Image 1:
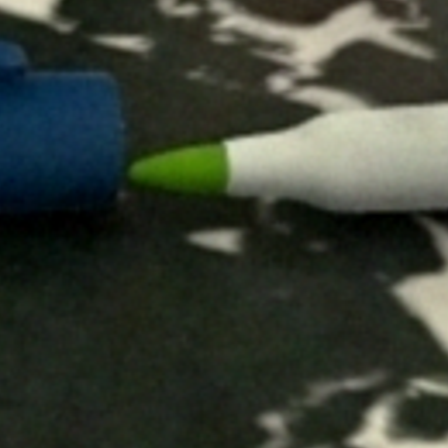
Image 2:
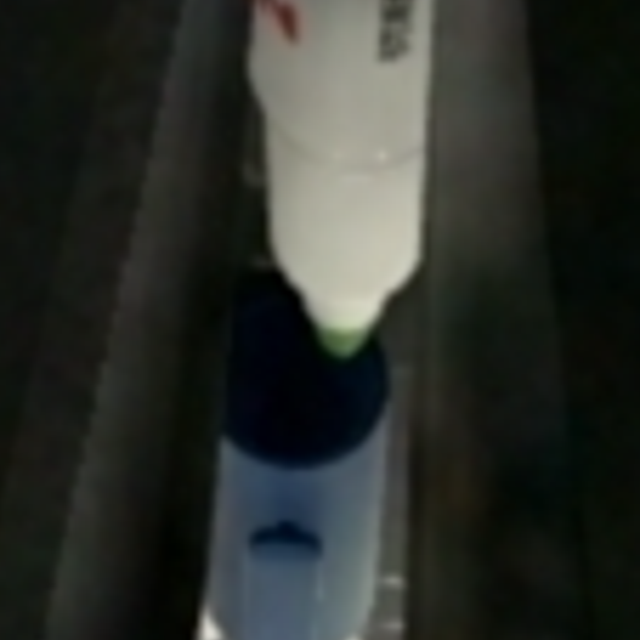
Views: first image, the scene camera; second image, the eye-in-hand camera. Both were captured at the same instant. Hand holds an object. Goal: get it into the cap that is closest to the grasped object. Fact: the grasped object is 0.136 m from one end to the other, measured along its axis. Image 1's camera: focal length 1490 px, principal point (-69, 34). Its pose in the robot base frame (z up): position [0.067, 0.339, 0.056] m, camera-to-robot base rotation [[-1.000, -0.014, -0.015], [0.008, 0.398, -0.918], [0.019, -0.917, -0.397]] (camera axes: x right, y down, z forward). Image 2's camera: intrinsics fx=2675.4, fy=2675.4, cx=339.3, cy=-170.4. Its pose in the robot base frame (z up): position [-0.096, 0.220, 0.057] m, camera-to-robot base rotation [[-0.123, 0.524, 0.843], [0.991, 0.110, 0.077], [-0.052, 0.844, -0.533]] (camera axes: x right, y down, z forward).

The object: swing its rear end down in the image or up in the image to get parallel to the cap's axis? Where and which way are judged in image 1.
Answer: down

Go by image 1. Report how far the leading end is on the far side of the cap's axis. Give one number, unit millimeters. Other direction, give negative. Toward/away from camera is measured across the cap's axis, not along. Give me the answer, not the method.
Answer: -1

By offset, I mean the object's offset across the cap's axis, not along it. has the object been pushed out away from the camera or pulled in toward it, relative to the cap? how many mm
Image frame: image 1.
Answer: pulled in toward the camera, 1 mm

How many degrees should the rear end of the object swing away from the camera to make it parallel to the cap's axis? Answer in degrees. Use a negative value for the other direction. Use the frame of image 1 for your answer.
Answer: 0

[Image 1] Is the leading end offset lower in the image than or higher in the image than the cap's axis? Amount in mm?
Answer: 3 mm lower

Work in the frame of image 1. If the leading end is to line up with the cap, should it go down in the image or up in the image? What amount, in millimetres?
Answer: 3 mm up
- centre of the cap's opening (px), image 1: (108, 139)
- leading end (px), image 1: (129, 173)
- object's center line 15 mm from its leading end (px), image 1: (312, 163)
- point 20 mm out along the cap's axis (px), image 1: (349, 132)
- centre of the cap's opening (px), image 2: (297, 379)
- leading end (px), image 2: (341, 344)
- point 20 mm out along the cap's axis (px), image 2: (303, 238)
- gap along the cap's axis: 1 mm
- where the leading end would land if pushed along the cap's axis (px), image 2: (340, 352)
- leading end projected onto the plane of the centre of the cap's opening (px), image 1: (113, 174)
